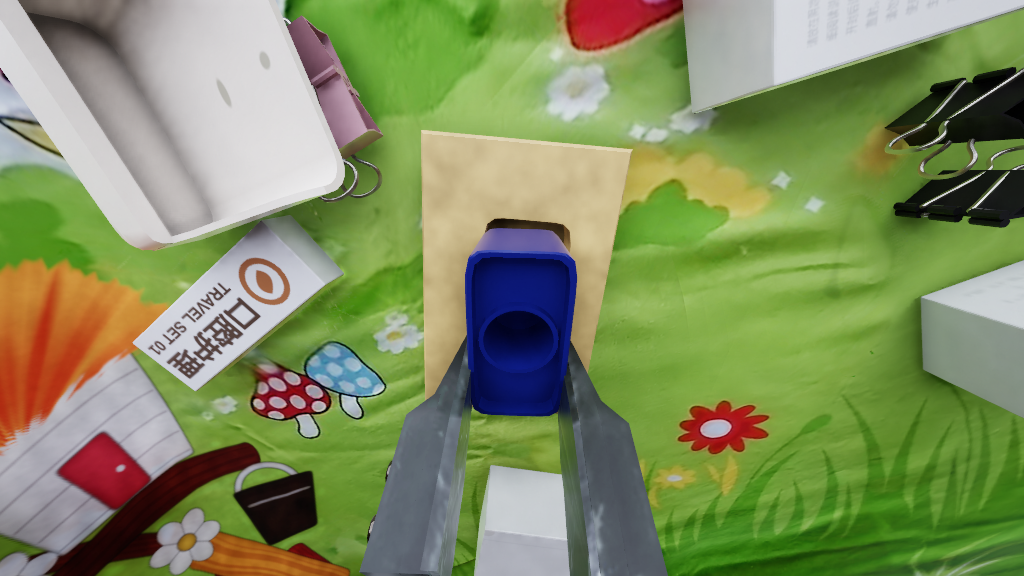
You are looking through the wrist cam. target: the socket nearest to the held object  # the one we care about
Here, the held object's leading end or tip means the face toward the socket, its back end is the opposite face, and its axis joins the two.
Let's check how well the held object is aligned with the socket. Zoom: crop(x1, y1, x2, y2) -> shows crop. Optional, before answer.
crop(370, 140, 630, 400)
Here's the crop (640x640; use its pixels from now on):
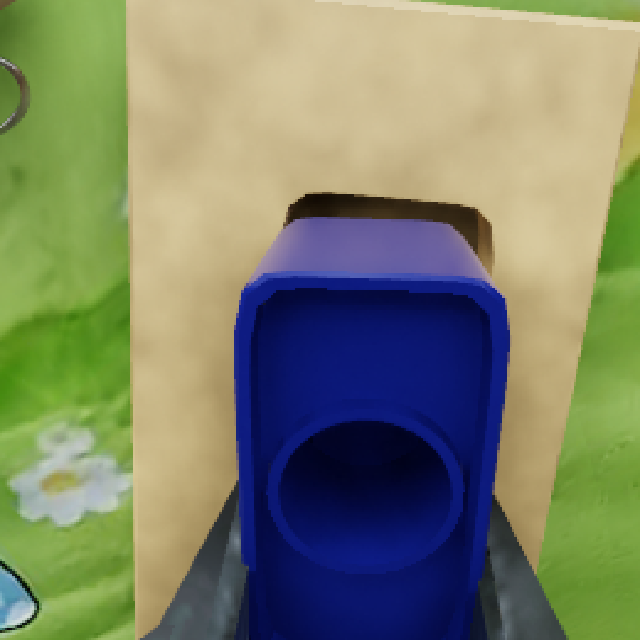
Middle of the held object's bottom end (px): [365, 392]
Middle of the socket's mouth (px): [372, 389]
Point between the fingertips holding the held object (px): [363, 467]
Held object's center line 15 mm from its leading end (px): [365, 453]
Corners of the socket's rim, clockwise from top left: [280, 188], [503, 207], [449, 557], [261, 542]
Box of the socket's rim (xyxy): [261, 188, 503, 557]
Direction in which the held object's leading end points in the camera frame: [0.02, -0.42, 0.91]
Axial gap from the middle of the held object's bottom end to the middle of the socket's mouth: 1.8 mm
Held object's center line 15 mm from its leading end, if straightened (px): [366, 443]
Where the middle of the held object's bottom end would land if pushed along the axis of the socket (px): [365, 387]

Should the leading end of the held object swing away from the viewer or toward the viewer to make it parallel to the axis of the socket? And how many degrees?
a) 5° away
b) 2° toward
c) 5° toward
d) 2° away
a

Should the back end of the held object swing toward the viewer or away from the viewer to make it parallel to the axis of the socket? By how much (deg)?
5° toward

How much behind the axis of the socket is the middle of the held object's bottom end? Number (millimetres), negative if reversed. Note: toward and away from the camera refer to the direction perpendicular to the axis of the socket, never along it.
-0.3

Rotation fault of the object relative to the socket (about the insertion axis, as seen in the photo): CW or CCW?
CCW

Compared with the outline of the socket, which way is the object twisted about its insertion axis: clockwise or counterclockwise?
It's twisted counterclockwise.
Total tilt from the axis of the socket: 5°
